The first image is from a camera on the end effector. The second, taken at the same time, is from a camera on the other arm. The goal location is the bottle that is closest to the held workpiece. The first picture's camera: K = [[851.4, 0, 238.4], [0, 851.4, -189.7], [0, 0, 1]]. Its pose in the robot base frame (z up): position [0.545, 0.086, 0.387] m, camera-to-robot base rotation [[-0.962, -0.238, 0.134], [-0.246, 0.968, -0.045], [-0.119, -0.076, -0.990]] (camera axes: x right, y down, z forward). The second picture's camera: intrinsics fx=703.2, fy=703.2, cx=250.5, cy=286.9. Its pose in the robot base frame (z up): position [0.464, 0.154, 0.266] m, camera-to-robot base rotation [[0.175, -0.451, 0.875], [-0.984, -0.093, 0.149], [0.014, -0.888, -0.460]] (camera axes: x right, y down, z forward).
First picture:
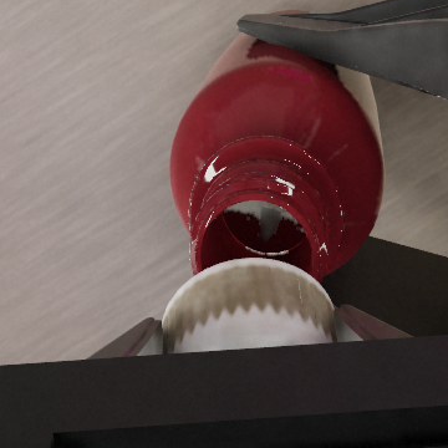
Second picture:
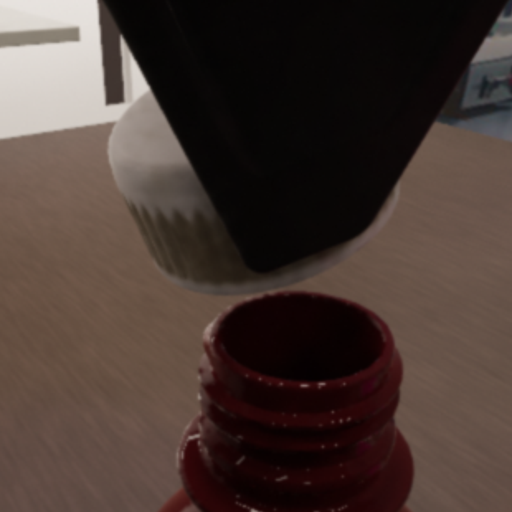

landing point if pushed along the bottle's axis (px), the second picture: (268, 335)
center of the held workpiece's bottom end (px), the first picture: (249, 330)
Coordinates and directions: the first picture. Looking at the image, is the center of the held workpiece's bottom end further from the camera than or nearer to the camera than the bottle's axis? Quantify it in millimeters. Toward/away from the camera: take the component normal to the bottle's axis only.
4.3 mm further
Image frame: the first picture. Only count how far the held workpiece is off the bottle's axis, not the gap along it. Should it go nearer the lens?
Yes
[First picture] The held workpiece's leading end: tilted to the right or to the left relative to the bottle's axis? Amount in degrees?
14° left
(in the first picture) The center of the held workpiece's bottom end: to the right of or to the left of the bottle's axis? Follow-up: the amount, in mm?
1.4 mm right
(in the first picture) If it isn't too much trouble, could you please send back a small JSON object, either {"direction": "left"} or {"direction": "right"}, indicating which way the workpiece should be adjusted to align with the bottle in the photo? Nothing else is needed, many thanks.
{"direction": "left"}
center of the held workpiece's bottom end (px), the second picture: (271, 210)
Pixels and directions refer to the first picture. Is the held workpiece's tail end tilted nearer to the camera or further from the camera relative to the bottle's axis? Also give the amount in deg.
17° further
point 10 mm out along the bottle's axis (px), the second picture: (305, 263)
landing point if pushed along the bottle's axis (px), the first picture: (258, 282)
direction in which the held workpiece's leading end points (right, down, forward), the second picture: [0.30, 0.74, 0.60]
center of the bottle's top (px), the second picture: (301, 332)
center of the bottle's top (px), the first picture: (256, 258)
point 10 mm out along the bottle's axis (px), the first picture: (251, 283)
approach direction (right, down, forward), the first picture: [0.12, 0.08, 0.99]
